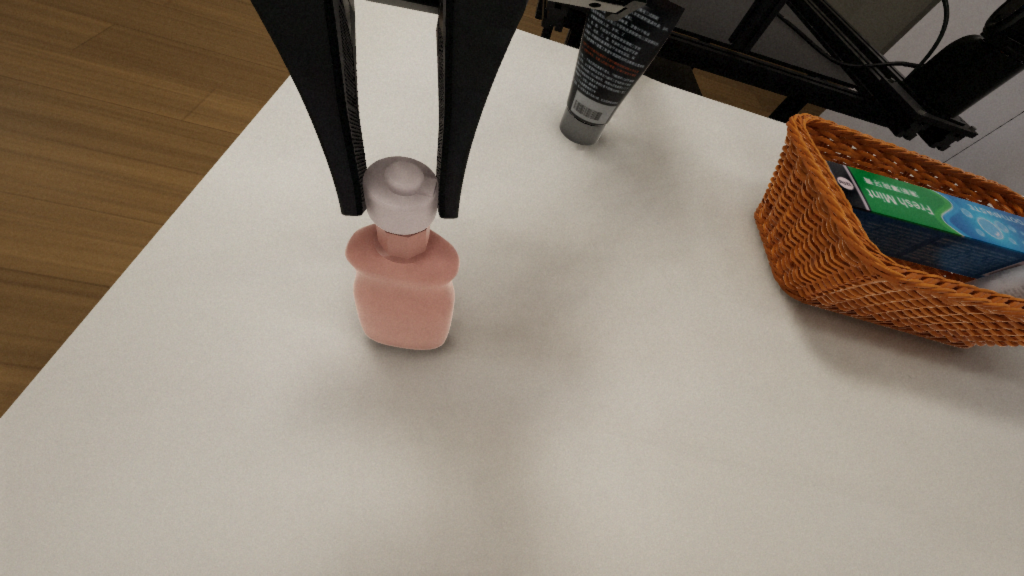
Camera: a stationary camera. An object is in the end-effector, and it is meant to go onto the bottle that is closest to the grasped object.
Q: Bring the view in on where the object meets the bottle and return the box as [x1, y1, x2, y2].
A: [350, 150, 460, 260]
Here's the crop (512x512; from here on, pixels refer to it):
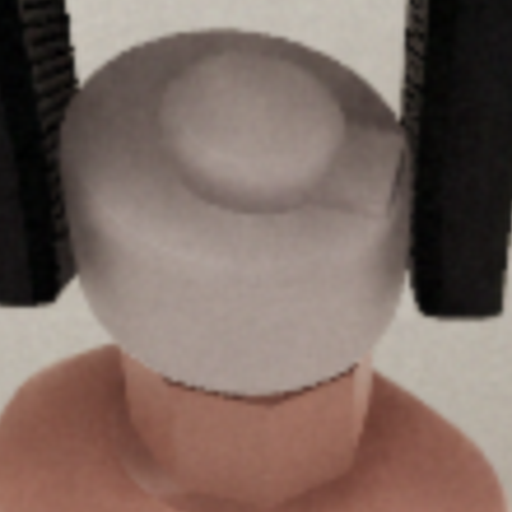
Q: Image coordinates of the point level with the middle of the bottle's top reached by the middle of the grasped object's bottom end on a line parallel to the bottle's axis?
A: x=245, y=281
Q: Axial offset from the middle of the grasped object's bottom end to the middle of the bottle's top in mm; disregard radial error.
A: 1.0 mm
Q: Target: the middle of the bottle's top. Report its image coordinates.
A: x=248, y=309
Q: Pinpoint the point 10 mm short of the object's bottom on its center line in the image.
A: x=242, y=188
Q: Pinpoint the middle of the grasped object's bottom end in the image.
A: x=245, y=273
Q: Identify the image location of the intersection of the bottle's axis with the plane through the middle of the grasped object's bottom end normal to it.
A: x=248, y=301
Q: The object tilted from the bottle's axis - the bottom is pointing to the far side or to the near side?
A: far side
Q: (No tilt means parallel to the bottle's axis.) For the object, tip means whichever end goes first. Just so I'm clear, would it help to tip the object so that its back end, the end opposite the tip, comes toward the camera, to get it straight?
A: No
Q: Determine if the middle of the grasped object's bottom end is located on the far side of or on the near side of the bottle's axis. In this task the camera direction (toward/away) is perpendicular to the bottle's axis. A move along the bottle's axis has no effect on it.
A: far side
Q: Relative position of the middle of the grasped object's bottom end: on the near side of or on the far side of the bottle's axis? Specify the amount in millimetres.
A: far side, 3.1 mm
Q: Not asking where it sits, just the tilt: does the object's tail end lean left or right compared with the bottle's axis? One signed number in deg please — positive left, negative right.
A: 0
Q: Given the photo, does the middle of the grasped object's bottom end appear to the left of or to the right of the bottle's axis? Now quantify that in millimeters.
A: left, 0.2 mm
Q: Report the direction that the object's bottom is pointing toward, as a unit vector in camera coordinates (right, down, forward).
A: [-0.25, 0.46, 0.86]
